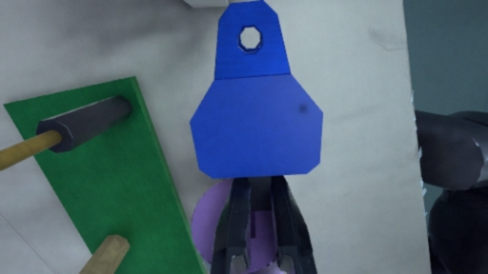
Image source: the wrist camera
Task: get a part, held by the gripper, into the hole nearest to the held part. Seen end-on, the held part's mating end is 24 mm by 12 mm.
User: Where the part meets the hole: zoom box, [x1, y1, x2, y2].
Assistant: [140, 30, 370, 260]
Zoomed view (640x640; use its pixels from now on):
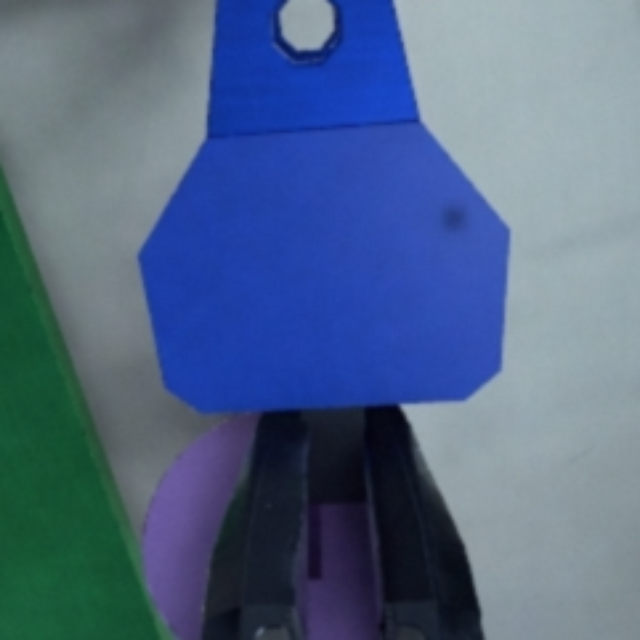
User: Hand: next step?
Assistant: Tilt the part's tail end 16° nearer to the camera, pivoting on its leading end. Shift the part 12.6 mm to the left and 6.9 mm nearer to the camera. Then guide it straight in.
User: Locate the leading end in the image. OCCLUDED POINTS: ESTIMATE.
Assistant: (336, 464)
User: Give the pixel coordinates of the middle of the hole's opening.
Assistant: (284, 517)
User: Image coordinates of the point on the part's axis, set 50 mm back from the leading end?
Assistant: (321, 249)
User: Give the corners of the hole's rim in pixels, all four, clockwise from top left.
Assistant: (252, 463), (319, 461), (321, 579), (244, 581)
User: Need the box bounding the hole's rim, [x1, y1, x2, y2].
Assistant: [244, 461, 321, 581]
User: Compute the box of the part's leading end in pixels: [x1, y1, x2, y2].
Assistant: [308, 428, 368, 505]
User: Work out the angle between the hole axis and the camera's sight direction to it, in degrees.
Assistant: 30°
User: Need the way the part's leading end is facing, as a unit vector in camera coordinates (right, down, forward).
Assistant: [0.09, 0.90, 0.43]
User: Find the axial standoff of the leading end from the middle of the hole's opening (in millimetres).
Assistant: 6.8 mm
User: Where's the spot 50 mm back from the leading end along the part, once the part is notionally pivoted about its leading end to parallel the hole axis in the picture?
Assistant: (323, 290)
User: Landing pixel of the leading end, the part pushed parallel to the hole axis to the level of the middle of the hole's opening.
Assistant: (337, 481)
